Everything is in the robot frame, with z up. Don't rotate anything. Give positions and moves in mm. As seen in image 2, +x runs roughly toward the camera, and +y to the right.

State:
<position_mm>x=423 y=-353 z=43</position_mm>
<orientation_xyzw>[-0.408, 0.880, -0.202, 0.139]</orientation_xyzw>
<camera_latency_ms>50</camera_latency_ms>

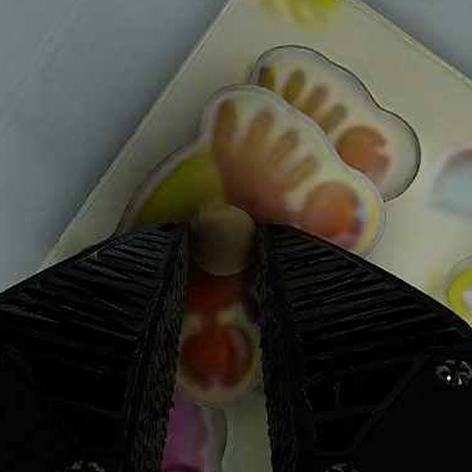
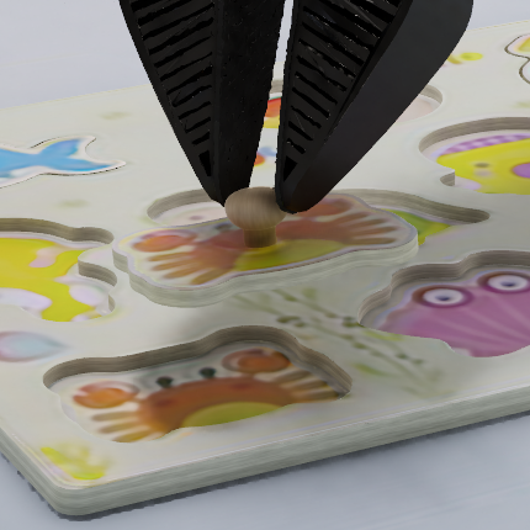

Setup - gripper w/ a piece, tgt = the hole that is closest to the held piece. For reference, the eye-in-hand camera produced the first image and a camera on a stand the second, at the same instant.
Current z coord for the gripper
43 mm
